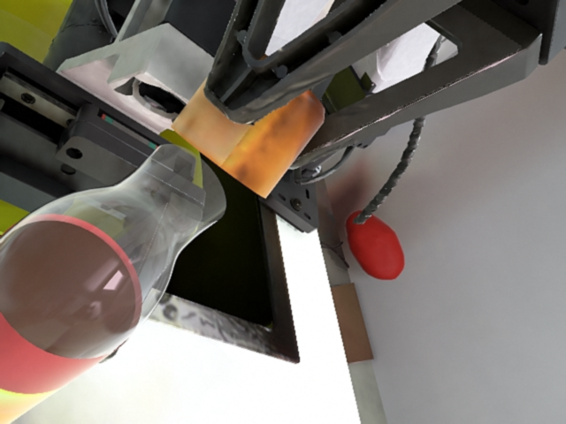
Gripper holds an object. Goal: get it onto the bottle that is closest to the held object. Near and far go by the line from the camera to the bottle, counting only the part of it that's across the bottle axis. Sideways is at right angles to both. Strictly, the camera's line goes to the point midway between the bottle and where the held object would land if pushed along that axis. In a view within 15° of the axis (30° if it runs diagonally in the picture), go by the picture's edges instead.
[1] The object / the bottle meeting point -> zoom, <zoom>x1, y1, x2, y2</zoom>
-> <zoom>100, 50, 300, 250</zoom>
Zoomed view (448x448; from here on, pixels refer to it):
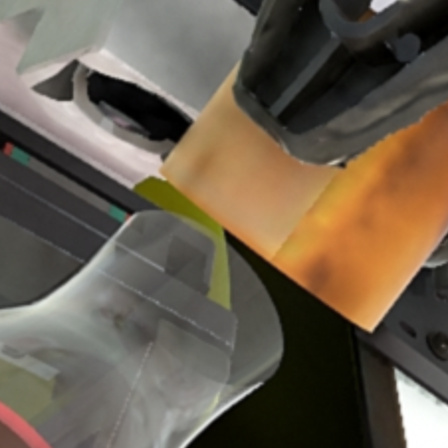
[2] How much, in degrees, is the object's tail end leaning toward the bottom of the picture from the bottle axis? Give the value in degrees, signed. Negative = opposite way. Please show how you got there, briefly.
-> Leading end at (266, 252)
10 mm back along its center line: (316, 186)
If it were straight, that would be at (322, 204)
The difference has a component of 17.4 px toward the top of the picture
At about 8.5 px/mm, that's 17.4 / 8.5 = 2.0 mm
Its tail end leans asin(2.0 / 10) = 12° that way, so its leading end points toward the bottom of the picture
Answer: -12
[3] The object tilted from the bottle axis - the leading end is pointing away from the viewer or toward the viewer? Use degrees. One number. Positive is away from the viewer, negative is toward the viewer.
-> -28
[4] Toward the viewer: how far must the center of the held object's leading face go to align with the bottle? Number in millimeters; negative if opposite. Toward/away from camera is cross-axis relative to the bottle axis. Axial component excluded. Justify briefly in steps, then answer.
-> Leading end at (266, 252), bottle at (203, 296)
Gap along the axis ≈ 9.9 mm
Pushed straight on, it lands at (215, 296)
Its miss has a component of 8.8 px away from the viewer
Scale that way ≈ 4.5 px/mm
Offset = 8.8 / 4.5 = 2.0 mm
Answer: 2.0
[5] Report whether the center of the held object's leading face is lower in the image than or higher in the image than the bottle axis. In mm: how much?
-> Lower, 1.0 mm
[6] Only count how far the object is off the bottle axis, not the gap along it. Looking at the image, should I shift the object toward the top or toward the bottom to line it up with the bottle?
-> Shift it toward the top of the image.
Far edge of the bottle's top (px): (245, 260)
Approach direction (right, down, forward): [-0.71, 0.52, 0.47]
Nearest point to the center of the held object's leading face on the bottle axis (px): (255, 251)
